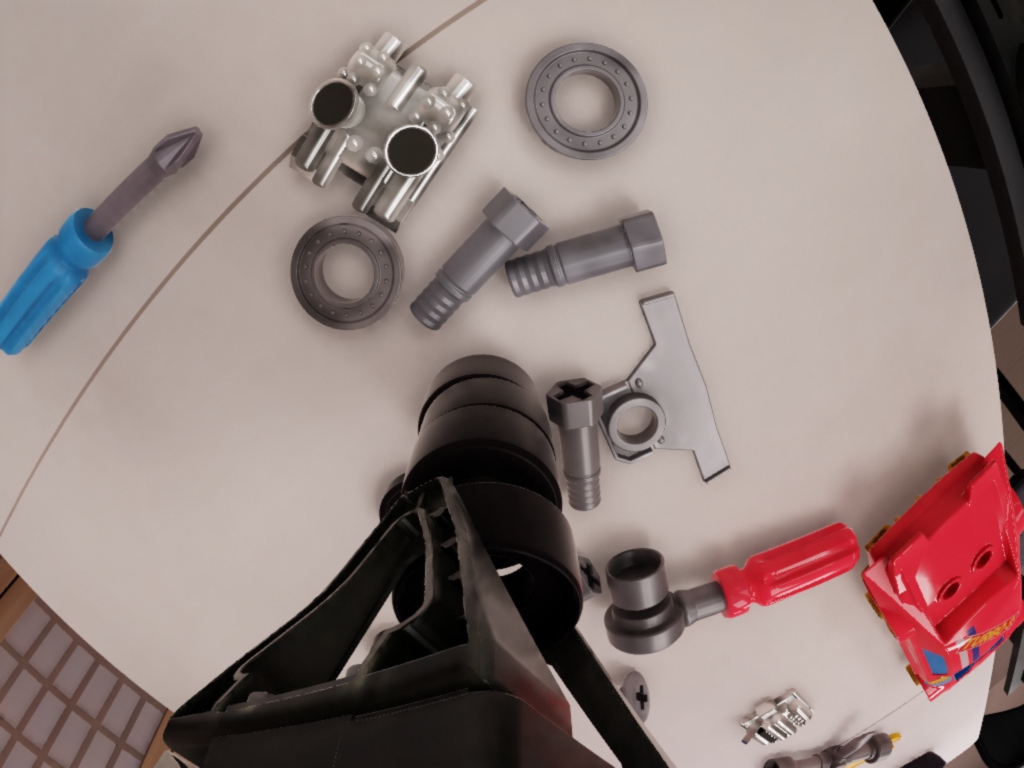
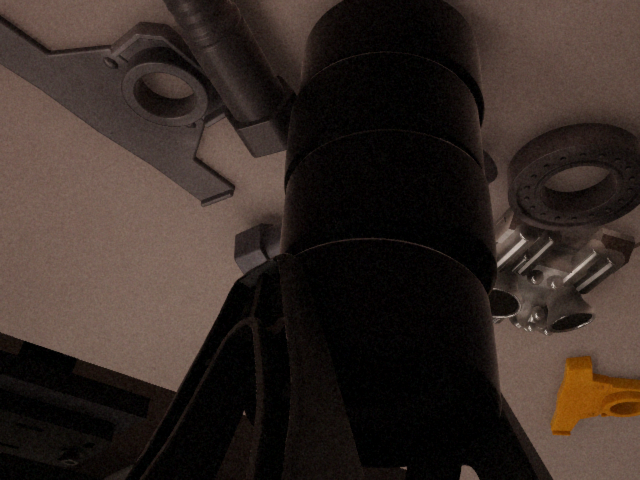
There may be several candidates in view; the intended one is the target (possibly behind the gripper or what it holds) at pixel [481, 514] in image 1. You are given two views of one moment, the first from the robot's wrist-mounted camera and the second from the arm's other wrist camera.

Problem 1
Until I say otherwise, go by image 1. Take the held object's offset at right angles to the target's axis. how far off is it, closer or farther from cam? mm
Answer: farther, 4.7 mm

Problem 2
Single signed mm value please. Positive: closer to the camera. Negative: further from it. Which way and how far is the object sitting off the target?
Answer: -4.7

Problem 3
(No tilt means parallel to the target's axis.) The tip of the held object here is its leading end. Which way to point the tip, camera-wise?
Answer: Away from the camera.

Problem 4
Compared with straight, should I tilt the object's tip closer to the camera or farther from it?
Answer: Farther from the camera.

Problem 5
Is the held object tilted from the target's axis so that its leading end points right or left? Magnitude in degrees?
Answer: 0°
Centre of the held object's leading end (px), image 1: (488, 544)
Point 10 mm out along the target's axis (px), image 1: (480, 536)
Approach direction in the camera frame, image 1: [-0.03, -0.38, 0.93]
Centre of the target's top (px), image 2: (386, 286)
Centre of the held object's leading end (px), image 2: (371, 307)
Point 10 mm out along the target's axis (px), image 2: (386, 329)
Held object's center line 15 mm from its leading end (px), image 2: (370, 375)
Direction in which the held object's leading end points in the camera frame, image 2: [0.06, -0.76, 0.64]
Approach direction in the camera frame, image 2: [0.05, -0.82, 0.58]
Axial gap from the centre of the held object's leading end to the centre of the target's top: 7.4 mm
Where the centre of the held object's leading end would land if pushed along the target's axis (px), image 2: (372, 275)
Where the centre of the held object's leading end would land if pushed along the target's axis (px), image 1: (489, 527)
